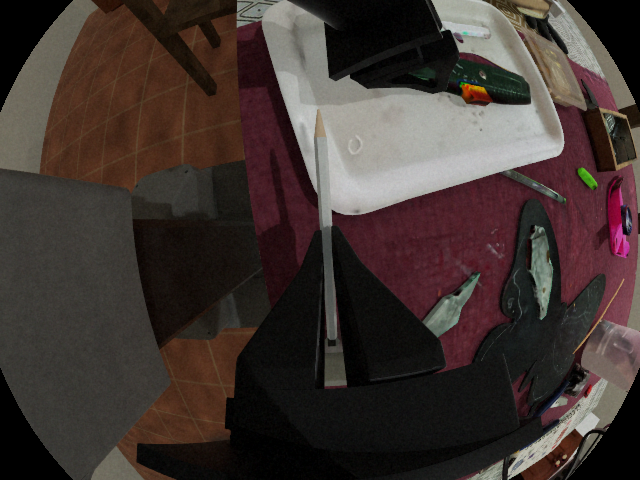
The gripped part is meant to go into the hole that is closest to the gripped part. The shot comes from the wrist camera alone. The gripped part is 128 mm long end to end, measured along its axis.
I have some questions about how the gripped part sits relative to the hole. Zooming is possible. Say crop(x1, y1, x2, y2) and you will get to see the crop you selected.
crop(280, 280, 380, 380)
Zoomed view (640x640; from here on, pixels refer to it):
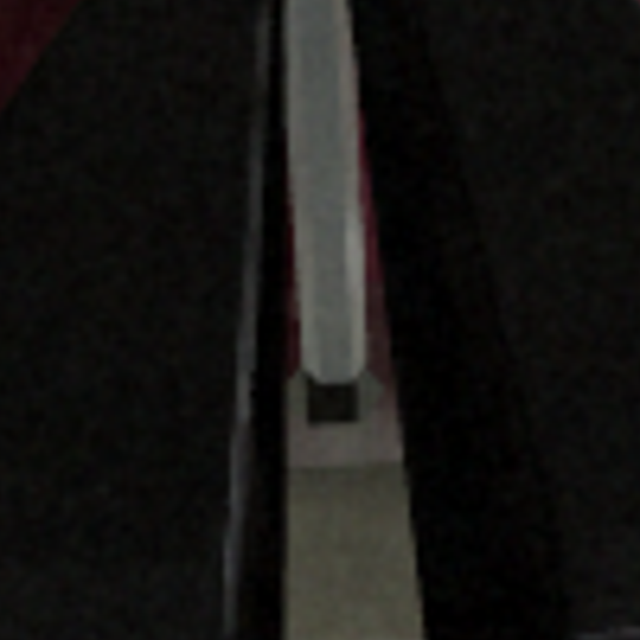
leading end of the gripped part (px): (334, 364)
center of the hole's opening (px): (332, 392)
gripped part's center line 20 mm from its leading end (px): (326, 201)
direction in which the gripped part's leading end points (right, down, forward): [0.07, 0.95, 0.31]
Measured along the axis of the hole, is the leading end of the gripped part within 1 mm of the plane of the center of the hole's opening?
yes
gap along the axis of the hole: 0.6 mm
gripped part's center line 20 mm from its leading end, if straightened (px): (332, 199)
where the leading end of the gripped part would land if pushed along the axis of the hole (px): (335, 368)
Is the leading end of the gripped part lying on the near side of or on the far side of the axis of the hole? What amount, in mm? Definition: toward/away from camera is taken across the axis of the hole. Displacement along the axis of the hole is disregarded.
3.4 mm to the far side
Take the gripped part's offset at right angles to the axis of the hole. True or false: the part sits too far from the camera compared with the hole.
True
